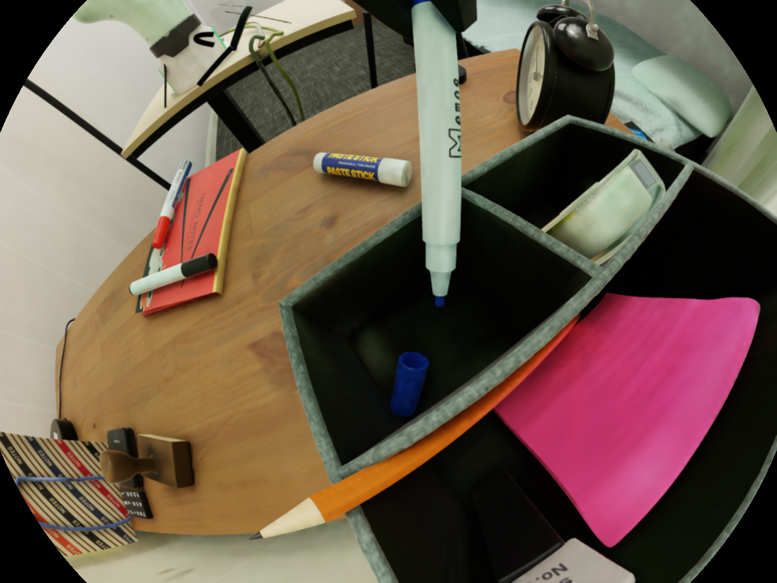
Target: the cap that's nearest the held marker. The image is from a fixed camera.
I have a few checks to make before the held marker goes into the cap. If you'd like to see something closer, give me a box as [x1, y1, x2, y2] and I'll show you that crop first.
[370, 230, 540, 400]
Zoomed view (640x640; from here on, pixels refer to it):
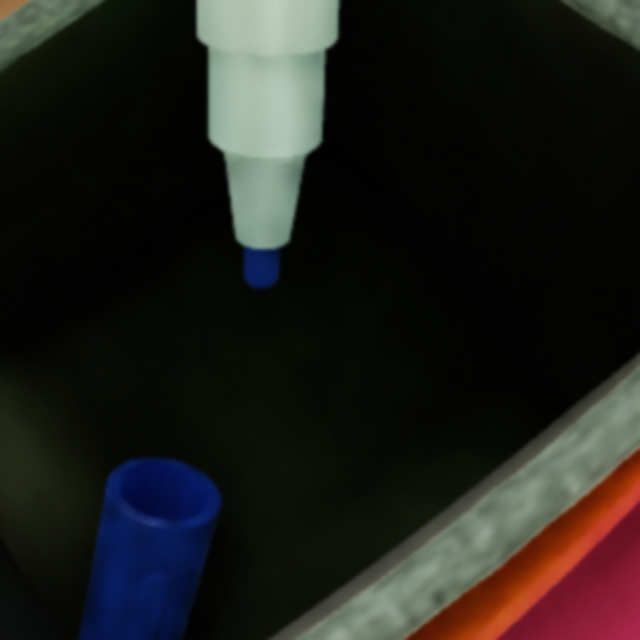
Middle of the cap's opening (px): x=164, y=490
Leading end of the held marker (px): x=260, y=283
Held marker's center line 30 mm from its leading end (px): x=267, y=27
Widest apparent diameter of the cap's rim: 94 px
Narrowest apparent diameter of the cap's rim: 55 px
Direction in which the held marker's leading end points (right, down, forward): [0.05, 0.89, 0.46]
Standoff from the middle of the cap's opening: 33 mm
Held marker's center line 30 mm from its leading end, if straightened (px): x=316, y=26
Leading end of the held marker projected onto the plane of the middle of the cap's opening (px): x=204, y=510
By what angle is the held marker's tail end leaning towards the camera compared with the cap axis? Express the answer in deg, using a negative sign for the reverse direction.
5.6
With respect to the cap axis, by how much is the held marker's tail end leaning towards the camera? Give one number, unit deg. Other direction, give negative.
5.6
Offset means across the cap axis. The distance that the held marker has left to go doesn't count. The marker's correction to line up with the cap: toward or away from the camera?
Away
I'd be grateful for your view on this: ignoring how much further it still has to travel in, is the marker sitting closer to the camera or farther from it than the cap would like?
closer
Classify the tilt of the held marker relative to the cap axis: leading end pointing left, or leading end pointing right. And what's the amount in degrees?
Right, 9.5°
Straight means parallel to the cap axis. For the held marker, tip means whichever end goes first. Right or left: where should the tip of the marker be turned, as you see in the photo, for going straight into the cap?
left
